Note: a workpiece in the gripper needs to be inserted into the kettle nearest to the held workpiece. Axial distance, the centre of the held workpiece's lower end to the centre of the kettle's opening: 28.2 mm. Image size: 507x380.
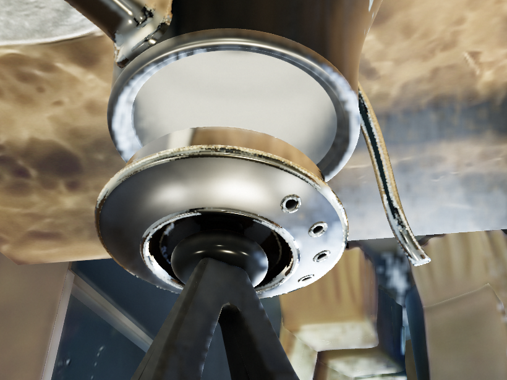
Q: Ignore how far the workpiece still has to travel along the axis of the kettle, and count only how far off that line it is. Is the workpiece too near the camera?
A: Yes
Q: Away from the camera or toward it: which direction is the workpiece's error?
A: Toward the camera.
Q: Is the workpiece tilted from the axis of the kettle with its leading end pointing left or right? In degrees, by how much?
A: right, 1 degree
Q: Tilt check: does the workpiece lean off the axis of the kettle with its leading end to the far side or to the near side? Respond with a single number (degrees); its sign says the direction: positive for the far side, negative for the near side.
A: 6
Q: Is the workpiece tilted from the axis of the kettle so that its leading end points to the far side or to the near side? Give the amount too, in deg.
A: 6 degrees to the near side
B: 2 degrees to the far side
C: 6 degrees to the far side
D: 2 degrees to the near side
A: C
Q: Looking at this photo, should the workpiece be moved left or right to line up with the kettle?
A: It should be moved right.
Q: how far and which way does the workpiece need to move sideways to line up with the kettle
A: 2 mm right
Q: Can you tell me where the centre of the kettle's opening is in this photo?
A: (233, 141)
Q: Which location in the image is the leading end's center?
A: (224, 203)
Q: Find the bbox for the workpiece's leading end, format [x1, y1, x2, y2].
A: [118, 124, 330, 260]
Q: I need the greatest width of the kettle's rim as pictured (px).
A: 233 px
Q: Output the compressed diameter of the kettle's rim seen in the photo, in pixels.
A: 156 px
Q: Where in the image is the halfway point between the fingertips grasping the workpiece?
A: (222, 265)
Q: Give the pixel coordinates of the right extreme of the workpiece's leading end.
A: (328, 210)
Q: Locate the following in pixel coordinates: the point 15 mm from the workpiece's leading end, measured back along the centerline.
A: (221, 240)
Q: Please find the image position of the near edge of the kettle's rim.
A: (239, 48)
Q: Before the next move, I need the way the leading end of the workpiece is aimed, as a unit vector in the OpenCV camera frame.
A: [0.03, -0.78, 0.62]
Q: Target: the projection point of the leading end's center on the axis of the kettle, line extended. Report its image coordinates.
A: (230, 205)
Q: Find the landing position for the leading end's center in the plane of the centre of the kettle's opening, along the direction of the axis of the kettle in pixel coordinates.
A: (228, 139)
